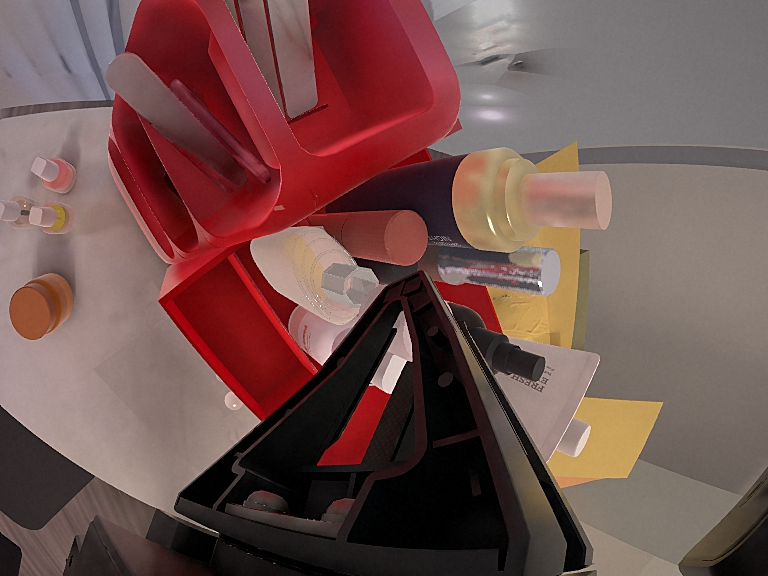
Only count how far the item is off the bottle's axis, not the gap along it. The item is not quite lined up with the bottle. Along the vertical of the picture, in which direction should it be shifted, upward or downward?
Upward
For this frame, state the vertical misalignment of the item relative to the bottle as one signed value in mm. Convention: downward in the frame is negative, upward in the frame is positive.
-7 mm
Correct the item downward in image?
No
